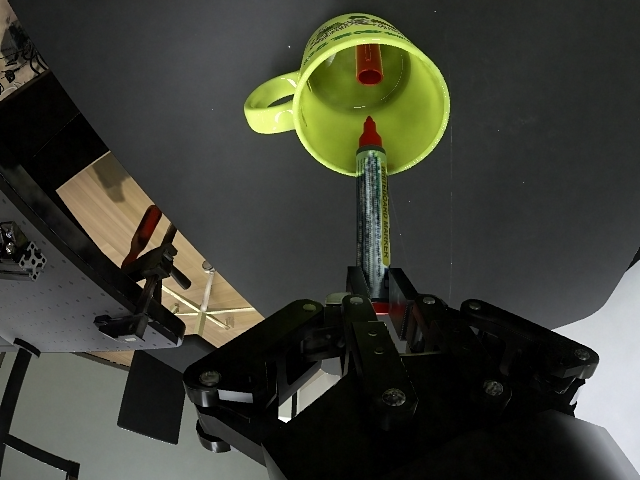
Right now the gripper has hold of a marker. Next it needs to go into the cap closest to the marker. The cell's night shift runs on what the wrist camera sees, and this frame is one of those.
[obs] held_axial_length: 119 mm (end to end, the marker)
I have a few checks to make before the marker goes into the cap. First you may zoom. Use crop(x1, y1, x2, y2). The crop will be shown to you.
crop(290, 30, 420, 160)
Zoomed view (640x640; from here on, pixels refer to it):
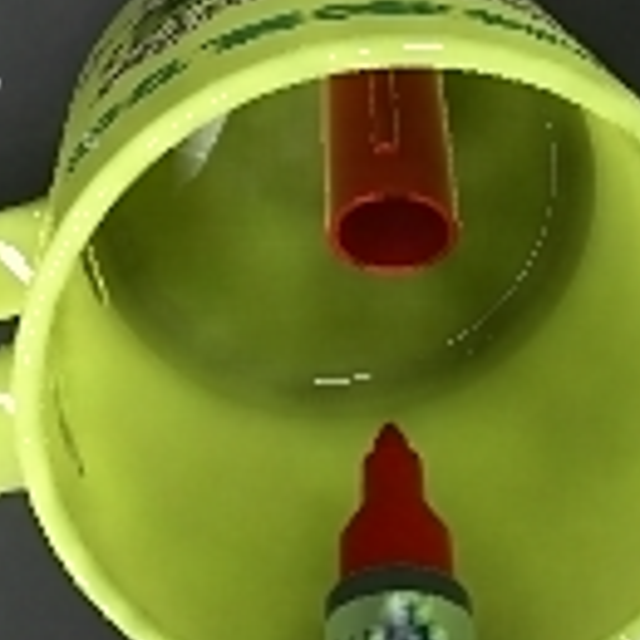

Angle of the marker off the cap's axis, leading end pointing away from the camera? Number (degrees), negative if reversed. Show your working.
If it were straight, the marker would be seen about 57° from end-on
It's seen about 54° from end-on
Its rear end leans 57 - 54 = 3° closer to the camera, so its leading end points farther from the camera
=> 3

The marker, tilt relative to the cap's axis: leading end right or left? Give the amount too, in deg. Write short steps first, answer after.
Leading end at (389, 423)
20 mm back along its center line: (396, 554)
If it were straight, that would be at (395, 559)
The difference has a component of 1.1 px right
At about 8.18 px/mm, that's 1.1 / 8.18 = 0.1 mm
Its rear end leans asin(0.1 / 20) = 0° that way
=> 0°

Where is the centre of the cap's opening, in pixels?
(393, 234)

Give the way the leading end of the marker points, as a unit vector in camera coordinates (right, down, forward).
[0.03, -0.97, 0.25]

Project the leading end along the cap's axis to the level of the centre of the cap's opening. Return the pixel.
(380, 245)
